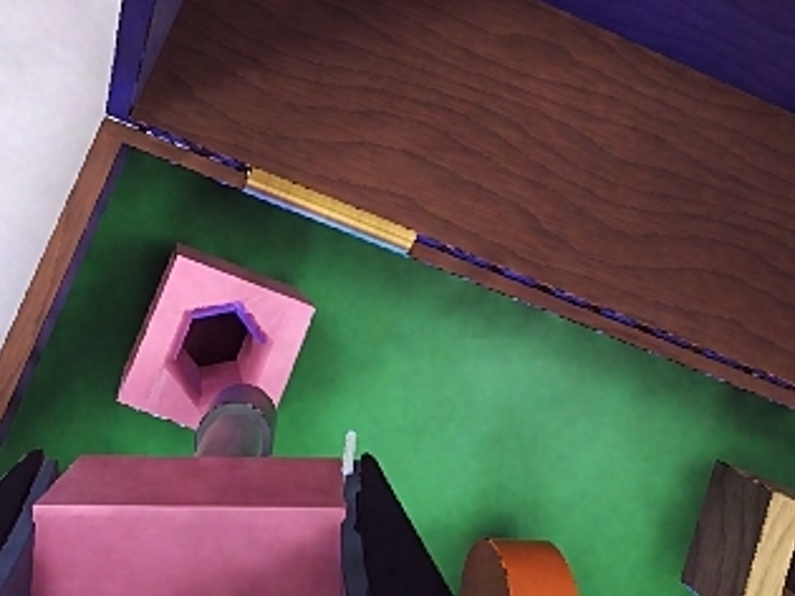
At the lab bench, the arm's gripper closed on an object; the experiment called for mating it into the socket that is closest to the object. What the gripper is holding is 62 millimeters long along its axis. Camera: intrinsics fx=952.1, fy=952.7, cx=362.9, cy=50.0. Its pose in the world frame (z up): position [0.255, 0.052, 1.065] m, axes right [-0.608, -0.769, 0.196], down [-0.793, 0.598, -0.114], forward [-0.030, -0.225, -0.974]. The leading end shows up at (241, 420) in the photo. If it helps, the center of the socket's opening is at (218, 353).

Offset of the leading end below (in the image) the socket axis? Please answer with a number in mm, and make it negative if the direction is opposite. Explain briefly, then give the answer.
Leading end at (241, 420), socket at (218, 353)
Gap along the axis ≈ 12.1 mm
Pushed straight in, it lands at (236, 401)
Its miss has a component of 48.6 px down in the image
Scale that way ≈ 6.03 px/mm
Offset = 48.6 / 6.03 = 8.1 mm
So: 8.1
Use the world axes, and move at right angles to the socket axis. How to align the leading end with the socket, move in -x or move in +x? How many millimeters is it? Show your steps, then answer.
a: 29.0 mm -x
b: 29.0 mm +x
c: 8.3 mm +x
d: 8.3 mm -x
Move right ≈ -3.2 mm, along [-0.62, -0.78, 0.00]
Move down in the image ≈ -8.1 mm, along [-0.78, 0.62, 0.00]
x: -3.2 × -0.62 + -8.1 × -0.78 = 8.3 mm
So: c
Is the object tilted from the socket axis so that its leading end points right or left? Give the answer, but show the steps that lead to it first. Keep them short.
Leading end at (241, 420)
50 mm back along its center line: (202, 526)
If it were straight, that would be at (275, 543)
The difference has a component of 72.6 px left
At about 9.39 px/mm, that's 72.6 / 9.39 = 7.7 mm
Its rear end leans asin(7.7 / 50) = 9° that way, so its leading end points right
So: Right
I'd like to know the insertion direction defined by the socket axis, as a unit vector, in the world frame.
[0.00, 0.00, -1.00]
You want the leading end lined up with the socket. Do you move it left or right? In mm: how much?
3.2 mm left
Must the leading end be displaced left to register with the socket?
Yes
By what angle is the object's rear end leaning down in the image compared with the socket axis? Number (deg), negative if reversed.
-2
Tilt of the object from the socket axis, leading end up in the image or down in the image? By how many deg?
2° down
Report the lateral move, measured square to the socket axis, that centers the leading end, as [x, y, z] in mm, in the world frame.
[8.3, -2.5, 0.0]
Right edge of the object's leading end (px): (277, 419)
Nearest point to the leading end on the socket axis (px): (222, 368)
